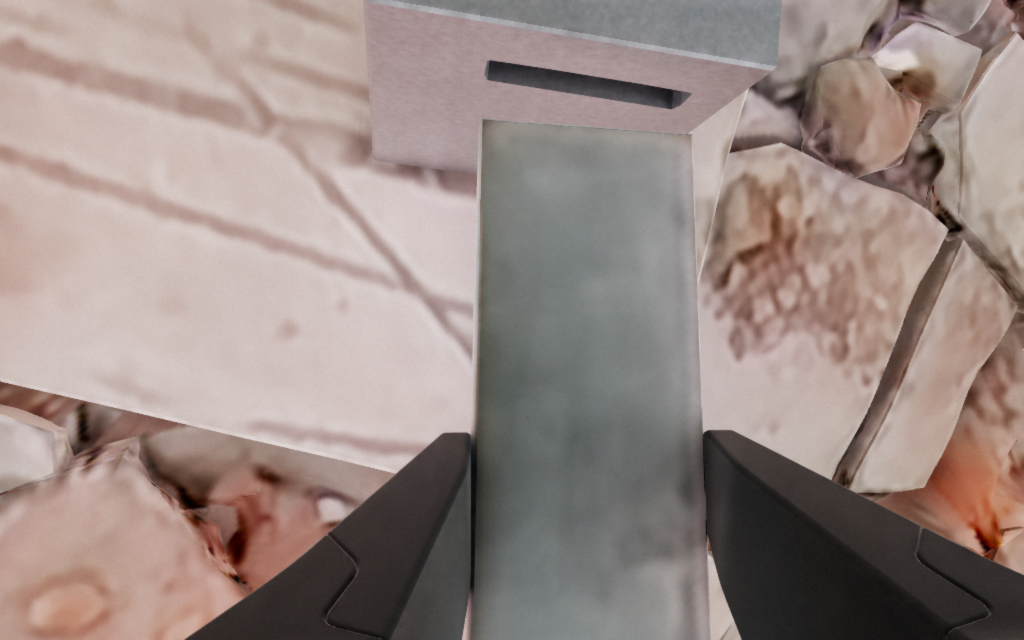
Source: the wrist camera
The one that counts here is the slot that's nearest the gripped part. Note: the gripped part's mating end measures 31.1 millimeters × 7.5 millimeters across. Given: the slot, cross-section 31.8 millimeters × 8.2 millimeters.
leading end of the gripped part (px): [584, 131]
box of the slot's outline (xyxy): [485, 61, 691, 107]
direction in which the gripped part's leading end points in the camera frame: [0.00, -1.00, 0.08]
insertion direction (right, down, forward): [0.10, -0.99, 0.07]
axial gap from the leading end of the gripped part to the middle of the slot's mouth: 0.93 cm
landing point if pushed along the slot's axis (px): [590, 68]
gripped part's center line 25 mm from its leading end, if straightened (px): [567, 303]
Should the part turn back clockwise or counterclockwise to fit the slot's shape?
counterclockwise
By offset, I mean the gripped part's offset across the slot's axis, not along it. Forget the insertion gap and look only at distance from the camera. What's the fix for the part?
Move it away from the camera.
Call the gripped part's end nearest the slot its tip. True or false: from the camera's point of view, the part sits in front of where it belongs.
True
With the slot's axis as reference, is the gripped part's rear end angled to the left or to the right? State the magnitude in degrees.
6 deg right
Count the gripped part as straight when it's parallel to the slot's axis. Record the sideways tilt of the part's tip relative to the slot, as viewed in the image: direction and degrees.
Left, 6°
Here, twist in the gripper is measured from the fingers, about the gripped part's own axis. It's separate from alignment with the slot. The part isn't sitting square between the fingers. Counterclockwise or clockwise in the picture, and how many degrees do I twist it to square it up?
Counterclockwise, 10°
